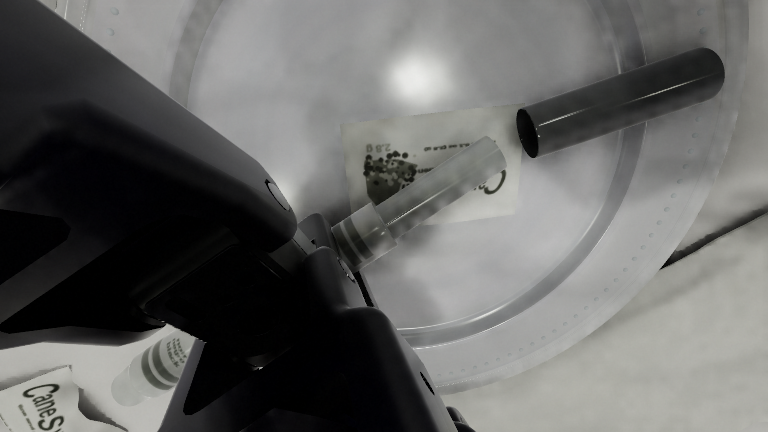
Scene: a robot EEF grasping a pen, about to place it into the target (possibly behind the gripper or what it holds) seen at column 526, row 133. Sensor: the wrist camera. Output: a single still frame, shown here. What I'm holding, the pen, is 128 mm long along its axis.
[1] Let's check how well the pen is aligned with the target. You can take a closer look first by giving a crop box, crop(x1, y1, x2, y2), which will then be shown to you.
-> crop(370, 0, 640, 270)
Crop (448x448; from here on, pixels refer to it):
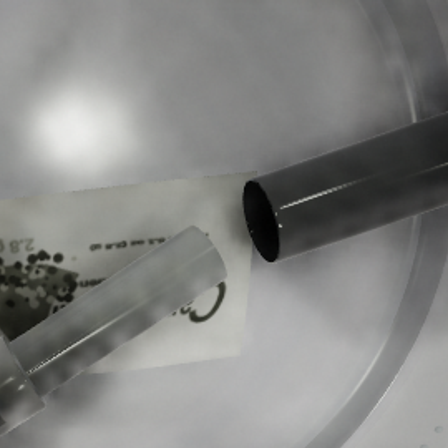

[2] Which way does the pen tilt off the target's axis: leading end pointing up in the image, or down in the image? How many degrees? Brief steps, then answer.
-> Leading end at (206, 252)
30 mm back along its center line: (54, 350)
If it were straight, that would be at (35, 310)
The difference has a component of 43.9 px down in the image
At about 5.85 px/mm, that's 43.9 / 5.85 = 7.5 mm
Its back end leans asin(7.5 / 30) = 14° that way, so its leading end points up in the image
So: 14° up

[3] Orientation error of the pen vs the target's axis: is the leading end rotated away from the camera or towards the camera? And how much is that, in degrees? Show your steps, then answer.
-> If it were straight, the pen would be seen about 77° from end-on
It's seen about 74° from end-on
Its back end leans 77 - 74 = 3° towards the camera, so its leading end points away from the camera
So: 3° away

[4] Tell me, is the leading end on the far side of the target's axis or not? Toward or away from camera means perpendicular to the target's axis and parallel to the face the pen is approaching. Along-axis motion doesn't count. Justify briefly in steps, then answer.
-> Leading end at (206, 252), target at (260, 221)
Gap along the axis ≈ 10.0 mm
Pushed straight in, it lands at (266, 232)
Its miss has a component of 3.1 px towards the camera
Scale that way ≈ 2.09 px/mm
Offset = 3.1 / 2.09 = 1.5 mm
So: no
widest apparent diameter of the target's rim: 84 px
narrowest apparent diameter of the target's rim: 29 px
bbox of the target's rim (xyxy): [243, 180, 279, 262]
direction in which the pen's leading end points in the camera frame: [0.84, -0.54, -0.07]
